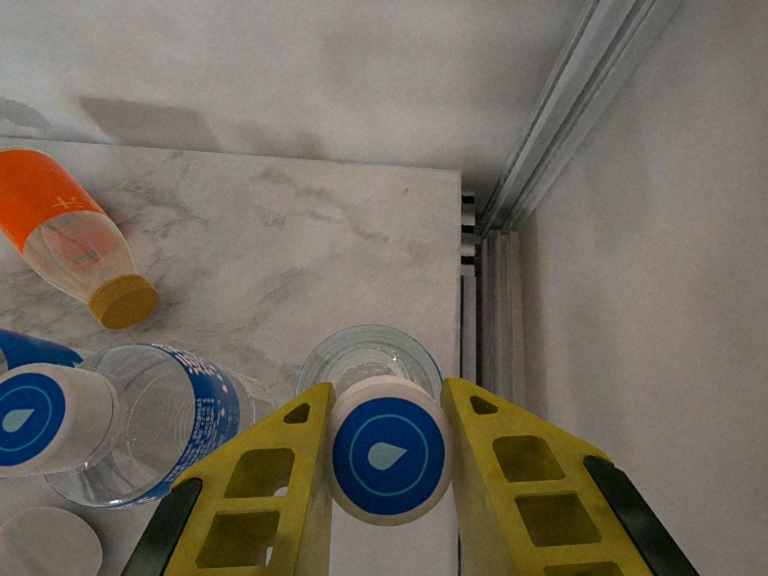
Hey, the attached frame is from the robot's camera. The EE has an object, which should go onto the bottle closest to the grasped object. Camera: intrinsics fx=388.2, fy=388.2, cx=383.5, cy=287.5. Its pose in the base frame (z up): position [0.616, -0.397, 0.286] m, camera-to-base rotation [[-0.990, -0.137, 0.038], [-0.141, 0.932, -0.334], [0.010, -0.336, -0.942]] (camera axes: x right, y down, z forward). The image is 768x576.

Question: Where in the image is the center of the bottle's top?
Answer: (366, 387)
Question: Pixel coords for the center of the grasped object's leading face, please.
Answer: (385, 436)
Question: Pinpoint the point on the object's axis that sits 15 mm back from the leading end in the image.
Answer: (388, 454)
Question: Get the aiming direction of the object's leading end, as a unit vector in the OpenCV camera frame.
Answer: [-0.05, 0.13, 0.99]
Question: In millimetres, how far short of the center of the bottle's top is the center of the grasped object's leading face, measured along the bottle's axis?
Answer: Unclear when looking along the axis: roughly 1 to 14 mm. A side view would settle it.
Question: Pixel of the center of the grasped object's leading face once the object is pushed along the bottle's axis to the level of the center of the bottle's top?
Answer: (384, 436)
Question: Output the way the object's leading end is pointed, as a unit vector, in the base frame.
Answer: [0.06, -0.20, -0.98]
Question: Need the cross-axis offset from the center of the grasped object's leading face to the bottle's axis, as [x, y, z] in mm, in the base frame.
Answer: [7.2, -12.2, 0.0]
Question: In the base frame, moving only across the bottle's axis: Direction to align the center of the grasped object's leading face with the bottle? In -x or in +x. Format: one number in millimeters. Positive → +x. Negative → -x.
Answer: 7
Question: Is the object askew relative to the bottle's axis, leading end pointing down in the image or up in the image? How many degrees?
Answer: Up, 12 degrees
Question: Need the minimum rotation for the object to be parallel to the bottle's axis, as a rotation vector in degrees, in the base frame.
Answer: [12, 4, 0]
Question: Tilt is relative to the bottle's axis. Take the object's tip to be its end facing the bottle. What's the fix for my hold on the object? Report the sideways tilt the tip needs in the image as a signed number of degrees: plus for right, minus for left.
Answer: 2°
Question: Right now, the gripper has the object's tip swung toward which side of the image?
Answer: Left
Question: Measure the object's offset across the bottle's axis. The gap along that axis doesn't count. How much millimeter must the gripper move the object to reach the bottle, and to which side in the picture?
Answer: 5 mm to the left
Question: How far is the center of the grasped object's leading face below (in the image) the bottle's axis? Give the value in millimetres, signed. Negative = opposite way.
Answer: 13
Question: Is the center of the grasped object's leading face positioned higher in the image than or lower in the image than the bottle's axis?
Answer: Lower
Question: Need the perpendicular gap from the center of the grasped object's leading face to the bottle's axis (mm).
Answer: 14 mm
